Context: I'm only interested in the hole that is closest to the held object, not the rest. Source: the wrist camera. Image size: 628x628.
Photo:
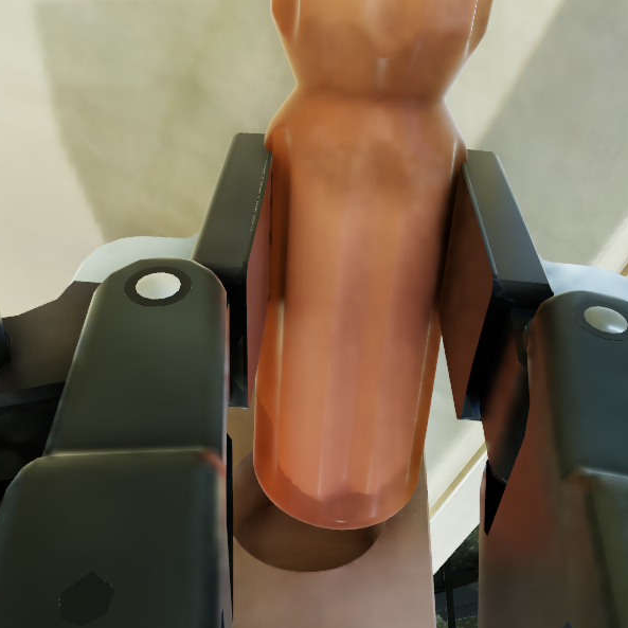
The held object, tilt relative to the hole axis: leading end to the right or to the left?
Left
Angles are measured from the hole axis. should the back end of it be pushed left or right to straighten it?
left
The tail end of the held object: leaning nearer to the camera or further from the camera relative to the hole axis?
Further
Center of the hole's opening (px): (306, 496)
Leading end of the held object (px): (334, 481)
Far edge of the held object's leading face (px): (335, 436)
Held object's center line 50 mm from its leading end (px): (360, 223)
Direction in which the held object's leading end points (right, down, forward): [-0.07, 0.91, 0.40]
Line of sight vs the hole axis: 38.4 degrees
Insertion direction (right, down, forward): [-0.04, 0.83, 0.55]
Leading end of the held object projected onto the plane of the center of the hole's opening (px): (332, 505)
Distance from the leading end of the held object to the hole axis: 5.6 mm
